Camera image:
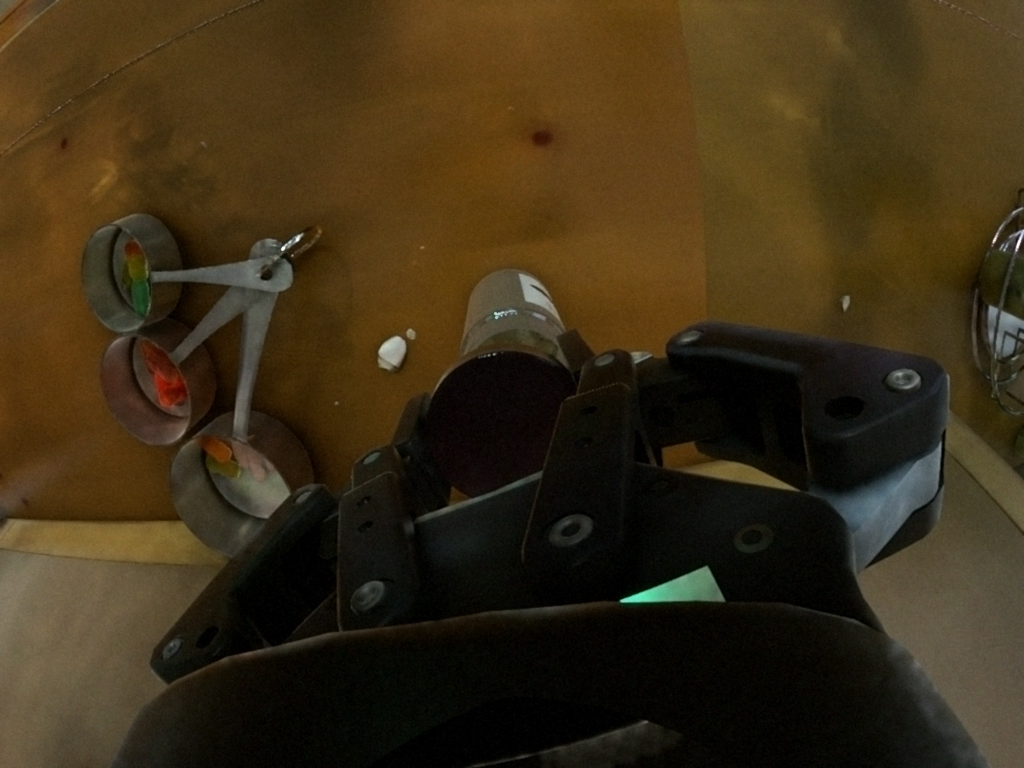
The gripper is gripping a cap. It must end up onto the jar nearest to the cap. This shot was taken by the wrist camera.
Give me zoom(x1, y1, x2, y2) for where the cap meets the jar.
zoom(360, 230, 650, 520)
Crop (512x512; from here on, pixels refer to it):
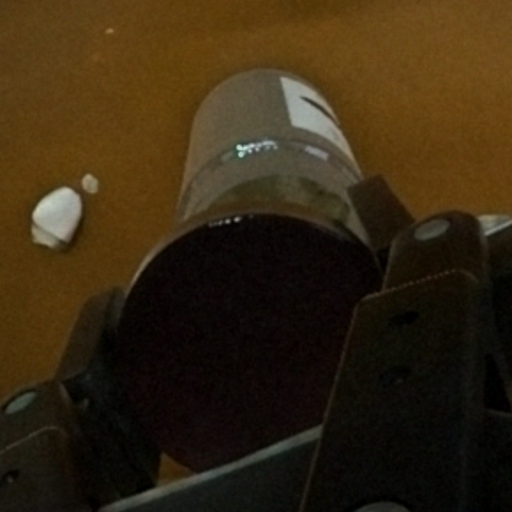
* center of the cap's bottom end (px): [261, 333]
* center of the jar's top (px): [278, 259]
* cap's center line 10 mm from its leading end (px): [261, 356]
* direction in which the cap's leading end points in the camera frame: [-0.01, -0.27, 0.96]
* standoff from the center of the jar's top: 29.9 mm
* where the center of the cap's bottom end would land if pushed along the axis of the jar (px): [257, 258]

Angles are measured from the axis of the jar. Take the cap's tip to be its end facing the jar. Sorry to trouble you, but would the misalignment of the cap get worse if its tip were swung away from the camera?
Yes

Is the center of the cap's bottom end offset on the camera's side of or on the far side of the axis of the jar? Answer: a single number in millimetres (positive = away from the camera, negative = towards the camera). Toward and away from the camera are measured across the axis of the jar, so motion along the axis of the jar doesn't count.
-0.5

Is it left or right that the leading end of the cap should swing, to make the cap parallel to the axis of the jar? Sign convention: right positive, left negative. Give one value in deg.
-0.9

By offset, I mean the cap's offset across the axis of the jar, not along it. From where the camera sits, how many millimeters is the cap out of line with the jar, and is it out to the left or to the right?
4.1 mm, to the left

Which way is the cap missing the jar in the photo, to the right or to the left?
It's missing it to the left.
